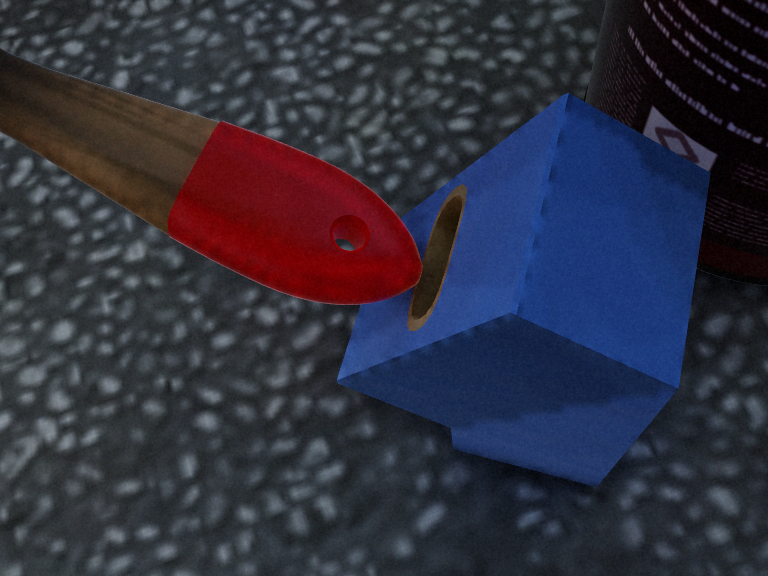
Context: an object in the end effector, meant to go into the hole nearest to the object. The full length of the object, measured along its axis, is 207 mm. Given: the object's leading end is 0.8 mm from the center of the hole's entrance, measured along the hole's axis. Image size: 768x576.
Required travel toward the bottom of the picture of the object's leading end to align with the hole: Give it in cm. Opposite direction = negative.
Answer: -0.5
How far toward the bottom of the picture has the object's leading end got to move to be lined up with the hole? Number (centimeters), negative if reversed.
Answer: -0.5
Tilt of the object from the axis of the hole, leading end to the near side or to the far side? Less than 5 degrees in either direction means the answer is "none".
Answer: Near side
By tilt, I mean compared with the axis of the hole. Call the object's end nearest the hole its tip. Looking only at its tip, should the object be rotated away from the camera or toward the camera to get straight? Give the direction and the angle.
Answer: Away from the camera, 12°
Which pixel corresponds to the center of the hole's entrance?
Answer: (436, 256)
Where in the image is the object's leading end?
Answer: (420, 278)
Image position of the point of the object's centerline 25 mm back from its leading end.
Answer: (304, 226)
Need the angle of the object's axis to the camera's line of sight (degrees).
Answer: 83
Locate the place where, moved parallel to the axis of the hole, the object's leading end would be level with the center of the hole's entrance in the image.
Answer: (423, 279)
